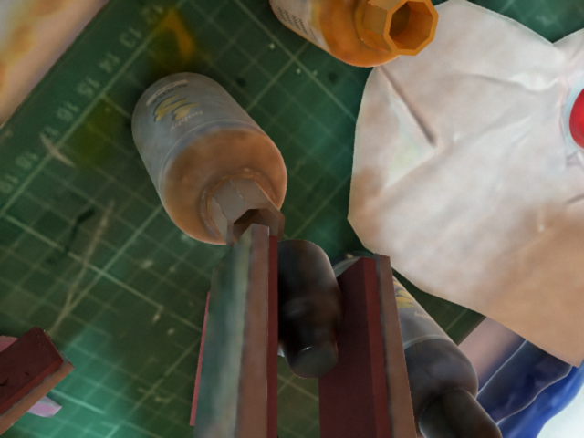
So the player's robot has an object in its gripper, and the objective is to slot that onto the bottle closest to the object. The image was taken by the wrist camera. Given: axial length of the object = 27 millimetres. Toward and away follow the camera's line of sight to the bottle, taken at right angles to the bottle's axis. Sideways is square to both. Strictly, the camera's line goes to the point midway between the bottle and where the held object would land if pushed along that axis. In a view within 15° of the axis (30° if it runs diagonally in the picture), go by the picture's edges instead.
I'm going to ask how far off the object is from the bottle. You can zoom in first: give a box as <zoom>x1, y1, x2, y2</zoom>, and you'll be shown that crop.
<zoom>150, 148, 440, 438</zoom>
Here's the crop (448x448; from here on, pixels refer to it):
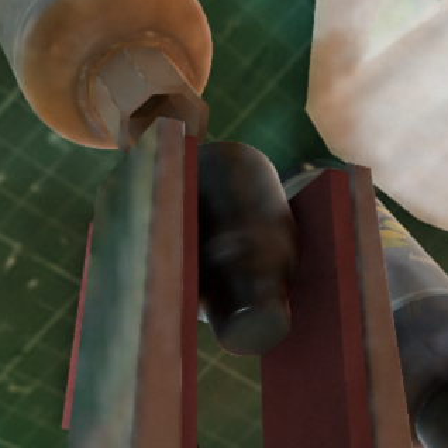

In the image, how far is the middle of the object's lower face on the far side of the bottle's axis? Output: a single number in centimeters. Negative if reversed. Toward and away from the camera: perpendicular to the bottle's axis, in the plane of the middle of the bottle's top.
+0.64

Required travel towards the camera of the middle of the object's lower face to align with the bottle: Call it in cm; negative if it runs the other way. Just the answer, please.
+0.64

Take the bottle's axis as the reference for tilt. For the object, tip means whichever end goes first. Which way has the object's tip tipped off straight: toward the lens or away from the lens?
Toward the lens, by 3°.

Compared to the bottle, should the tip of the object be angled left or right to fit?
Left.

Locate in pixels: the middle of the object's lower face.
(212, 192)

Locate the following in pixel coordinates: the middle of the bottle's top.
(163, 127)

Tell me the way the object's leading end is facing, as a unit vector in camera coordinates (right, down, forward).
[-0.20, -0.58, 0.79]

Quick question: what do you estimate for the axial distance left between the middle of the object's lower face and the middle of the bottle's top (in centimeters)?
1.16

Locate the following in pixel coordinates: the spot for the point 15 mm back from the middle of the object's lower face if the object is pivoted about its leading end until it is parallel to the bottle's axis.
(251, 250)

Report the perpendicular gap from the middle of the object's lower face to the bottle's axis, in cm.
0.64
